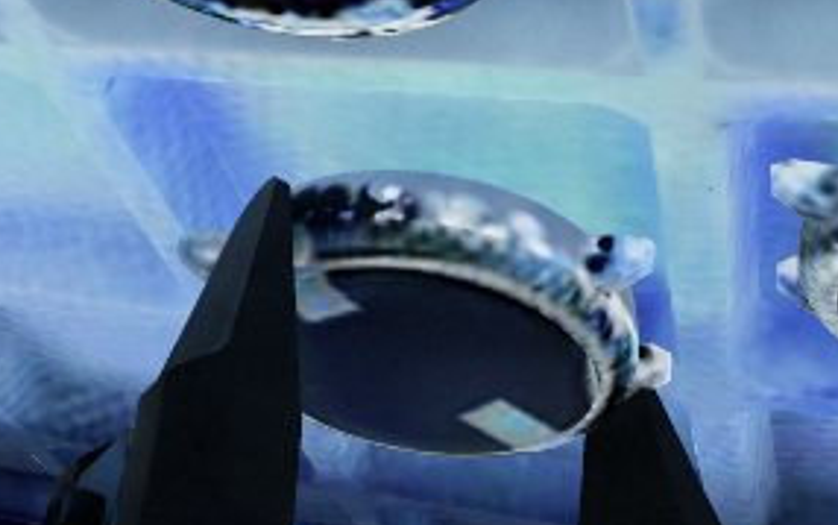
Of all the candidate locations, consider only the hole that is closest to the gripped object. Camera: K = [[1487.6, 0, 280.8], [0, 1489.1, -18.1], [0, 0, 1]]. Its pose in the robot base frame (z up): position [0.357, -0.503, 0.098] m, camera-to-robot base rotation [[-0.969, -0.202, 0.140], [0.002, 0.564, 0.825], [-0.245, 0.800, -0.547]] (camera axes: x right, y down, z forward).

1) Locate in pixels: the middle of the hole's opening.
(404, 238)
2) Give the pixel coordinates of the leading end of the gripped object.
(429, 271)
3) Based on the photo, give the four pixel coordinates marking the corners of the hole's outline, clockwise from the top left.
(74, 70), (649, 111), (686, 382), (241, 322)
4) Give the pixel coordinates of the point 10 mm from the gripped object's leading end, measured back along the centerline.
(418, 351)
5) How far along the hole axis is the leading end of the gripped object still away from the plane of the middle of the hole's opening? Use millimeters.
4 mm
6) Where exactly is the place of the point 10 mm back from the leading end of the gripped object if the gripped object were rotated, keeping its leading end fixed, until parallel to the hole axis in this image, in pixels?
(411, 356)
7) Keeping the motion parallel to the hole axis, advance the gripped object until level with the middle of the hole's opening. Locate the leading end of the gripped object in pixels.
(435, 241)
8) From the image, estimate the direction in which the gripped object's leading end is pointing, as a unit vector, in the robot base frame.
[0.06, 0.14, -0.99]
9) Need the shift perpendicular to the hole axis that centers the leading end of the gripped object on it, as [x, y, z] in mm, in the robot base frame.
[3.5, 0.9, 0.0]
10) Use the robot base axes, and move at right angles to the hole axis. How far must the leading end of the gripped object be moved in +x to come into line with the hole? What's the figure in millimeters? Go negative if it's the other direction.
4
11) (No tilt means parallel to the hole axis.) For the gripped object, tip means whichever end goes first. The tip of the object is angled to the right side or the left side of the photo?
It is angled to the left side.
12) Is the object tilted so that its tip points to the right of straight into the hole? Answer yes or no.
no
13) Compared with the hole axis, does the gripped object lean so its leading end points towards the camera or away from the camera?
away
